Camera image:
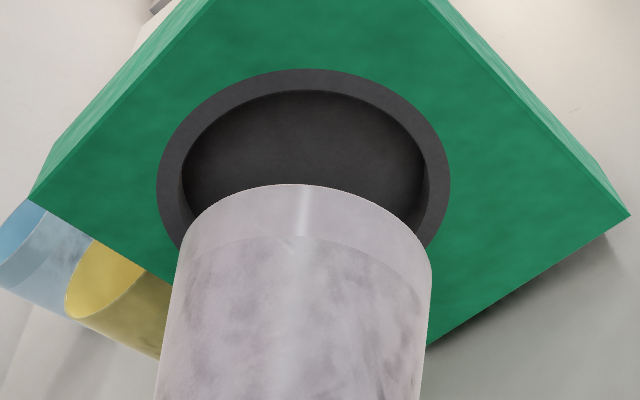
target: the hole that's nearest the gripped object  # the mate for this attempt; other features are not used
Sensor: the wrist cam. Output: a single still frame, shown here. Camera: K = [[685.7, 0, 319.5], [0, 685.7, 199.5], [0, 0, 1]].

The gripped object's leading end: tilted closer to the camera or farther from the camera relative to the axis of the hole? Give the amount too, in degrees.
5° closer
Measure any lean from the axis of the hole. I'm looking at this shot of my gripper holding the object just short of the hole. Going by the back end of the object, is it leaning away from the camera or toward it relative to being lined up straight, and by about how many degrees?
Away from the camera, 5°
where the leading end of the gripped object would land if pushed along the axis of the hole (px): [303, 232]
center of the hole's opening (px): [304, 200]
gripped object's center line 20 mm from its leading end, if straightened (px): [306, 327]
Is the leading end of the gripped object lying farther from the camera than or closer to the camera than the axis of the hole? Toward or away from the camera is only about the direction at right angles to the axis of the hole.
farther
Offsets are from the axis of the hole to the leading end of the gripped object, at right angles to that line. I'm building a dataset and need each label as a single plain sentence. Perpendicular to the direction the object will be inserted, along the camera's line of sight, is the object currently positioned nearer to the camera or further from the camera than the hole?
It is positioned further from the camera.
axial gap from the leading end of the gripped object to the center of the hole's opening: 20.9 mm
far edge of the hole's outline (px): [307, 290]
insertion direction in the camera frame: [-0.04, -0.61, 0.79]
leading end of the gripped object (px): [304, 277]
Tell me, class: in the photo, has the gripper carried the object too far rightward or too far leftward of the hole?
It has carried it too far leftward.
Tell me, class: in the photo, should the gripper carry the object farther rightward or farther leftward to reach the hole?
It should carry it farther rightward.
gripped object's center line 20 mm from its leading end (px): [296, 331]
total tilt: 9°
